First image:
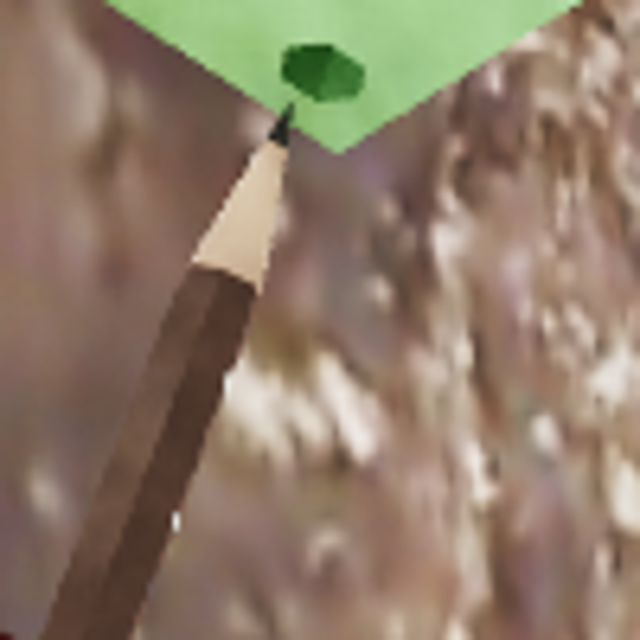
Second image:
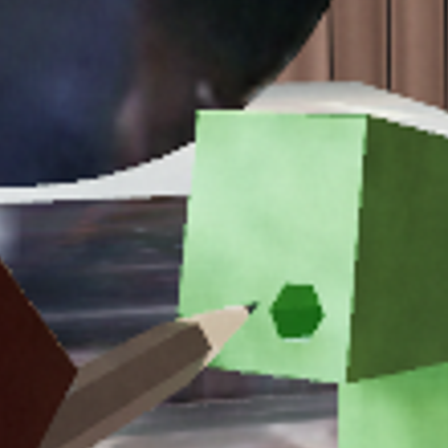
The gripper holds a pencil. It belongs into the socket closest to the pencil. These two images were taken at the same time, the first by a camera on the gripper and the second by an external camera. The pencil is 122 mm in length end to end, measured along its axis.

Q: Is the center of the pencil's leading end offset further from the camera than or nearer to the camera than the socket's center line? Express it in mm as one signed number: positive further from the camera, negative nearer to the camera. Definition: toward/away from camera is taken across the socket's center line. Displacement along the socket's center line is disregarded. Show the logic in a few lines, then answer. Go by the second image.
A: The second image: leading end at (256, 303), socket at (296, 312)
The first image: leading end at (291, 105), socket at (322, 73)
Let g be the gap along the axis, d the offset away from the second image's camera, and s the offset downward in the second image
s ≈ -1.4 mm
In the second image it looks 4.9 mm out along the axis: 0.49 g + 0.87 d + 0.01 s = 4.9
In the first image it looks 3.4 mm out along the axis: 0.78 g - 0.19 d + 0.6 s = 3.4
Solving: g = 6.0 mm, d = 2.3 mm
Answer: 2.3

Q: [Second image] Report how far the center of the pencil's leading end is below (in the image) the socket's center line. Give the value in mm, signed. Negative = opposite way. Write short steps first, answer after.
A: Leading end at (256, 303), socket at (296, 312)
Gap along the axis ≈ 6.0 mm
Pushed straight in, it lands at (281, 302)
Its miss has a component of 11.4 px toward the top of the picture
Scale that way ≈ 7.93 px/mm
Offset = 11.4 / 7.93 = 1.4 mm
Answer: -1.4

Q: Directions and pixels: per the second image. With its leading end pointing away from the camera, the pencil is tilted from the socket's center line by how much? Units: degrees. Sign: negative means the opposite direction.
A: 2
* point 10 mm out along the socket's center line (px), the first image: (294, 163)
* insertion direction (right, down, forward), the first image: [0.27, -0.80, 0.53]
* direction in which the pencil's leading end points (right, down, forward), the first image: [0.34, -0.89, 0.30]
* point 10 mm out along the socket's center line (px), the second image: (255, 315)
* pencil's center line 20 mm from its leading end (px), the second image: (167, 357)
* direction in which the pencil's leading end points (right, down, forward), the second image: [0.31, -0.06, 0.95]
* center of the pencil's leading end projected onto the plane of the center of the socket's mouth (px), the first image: (308, 52)

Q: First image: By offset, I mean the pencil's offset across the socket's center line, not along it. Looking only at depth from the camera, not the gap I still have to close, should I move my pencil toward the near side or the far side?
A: Toward the far side.

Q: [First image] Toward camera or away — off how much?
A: 2.0 mm toward the camera.
